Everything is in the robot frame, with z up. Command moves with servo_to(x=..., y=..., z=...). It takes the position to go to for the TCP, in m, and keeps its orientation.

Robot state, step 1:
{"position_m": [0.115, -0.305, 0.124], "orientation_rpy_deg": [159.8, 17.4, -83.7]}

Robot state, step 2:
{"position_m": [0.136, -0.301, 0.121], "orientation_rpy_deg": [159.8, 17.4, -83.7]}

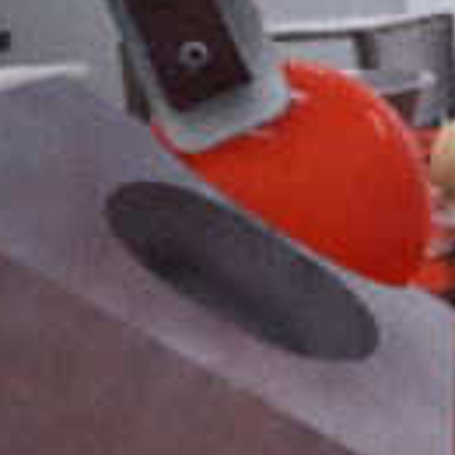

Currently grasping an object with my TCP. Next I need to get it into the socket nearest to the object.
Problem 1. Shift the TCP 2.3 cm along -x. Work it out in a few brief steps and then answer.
Now at [0.136, -0.301, 0.121]
Move by [-0.023, 0.000, 0.000]
x: 0.136 - 0.023 = 0.113
y: -0.301 + 0.000 = -0.301
z: 0.121 + 0.000 = 0.121
So: servo_to(x=0.113, y=-0.301, z=0.121)
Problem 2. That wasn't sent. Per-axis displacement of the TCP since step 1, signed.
[0.021, 0.004, -0.003]
